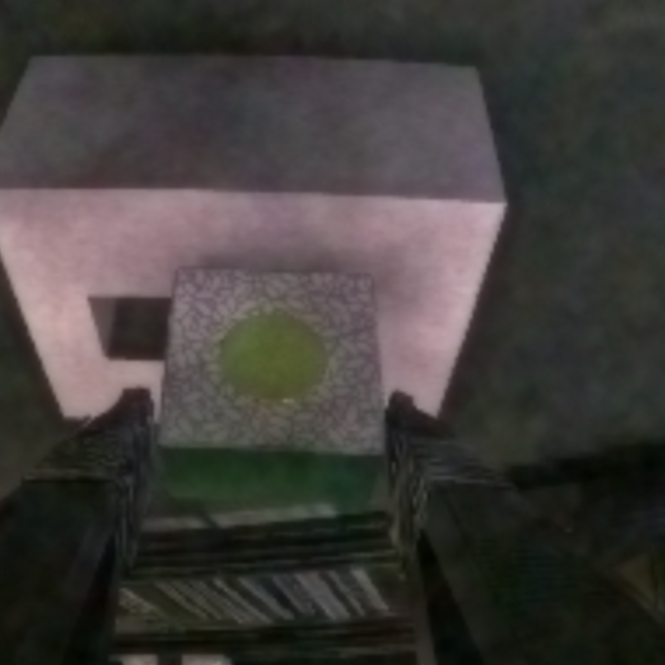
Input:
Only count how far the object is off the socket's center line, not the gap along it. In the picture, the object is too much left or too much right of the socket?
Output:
Too much right
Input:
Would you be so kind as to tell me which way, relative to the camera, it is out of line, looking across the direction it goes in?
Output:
Toward the camera
